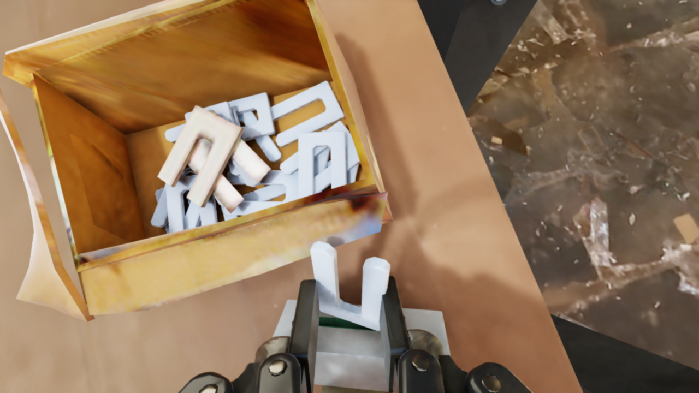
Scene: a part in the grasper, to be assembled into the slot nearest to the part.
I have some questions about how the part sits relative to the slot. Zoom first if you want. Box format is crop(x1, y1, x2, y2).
crop(230, 193, 430, 393)
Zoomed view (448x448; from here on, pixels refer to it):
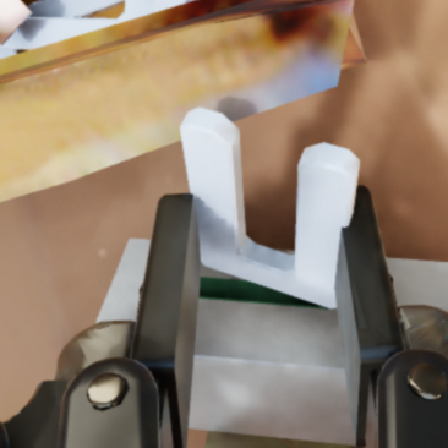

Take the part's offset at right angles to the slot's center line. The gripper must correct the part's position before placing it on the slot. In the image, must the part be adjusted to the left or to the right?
To the left

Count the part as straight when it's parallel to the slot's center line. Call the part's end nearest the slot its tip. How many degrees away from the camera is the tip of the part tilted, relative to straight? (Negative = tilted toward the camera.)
18.9°

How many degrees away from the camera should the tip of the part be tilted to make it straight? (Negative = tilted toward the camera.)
-18.9°

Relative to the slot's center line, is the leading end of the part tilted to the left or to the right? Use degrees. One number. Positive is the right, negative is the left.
0.6

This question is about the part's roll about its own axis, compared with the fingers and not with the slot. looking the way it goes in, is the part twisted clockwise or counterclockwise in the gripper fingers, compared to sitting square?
clockwise

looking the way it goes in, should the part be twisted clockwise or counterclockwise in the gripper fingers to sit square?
counterclockwise

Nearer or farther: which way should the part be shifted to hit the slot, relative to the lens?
Farther

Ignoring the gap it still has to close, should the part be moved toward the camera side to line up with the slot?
No

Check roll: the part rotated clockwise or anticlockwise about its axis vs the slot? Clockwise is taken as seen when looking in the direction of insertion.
clockwise

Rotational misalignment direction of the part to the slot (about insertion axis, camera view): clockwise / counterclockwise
clockwise

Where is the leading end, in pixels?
[270, 278]

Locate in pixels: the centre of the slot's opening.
[253, 291]

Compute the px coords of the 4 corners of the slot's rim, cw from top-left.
[188, 277], [323, 288], [322, 306], [183, 295]

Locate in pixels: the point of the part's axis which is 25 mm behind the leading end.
[269, 216]

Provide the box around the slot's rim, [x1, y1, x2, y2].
[183, 277, 323, 306]

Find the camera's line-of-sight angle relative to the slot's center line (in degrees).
43.3

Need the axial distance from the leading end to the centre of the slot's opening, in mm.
10.1

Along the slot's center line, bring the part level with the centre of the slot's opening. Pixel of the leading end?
[270, 313]

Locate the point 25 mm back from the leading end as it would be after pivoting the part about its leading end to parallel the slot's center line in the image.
[269, 182]
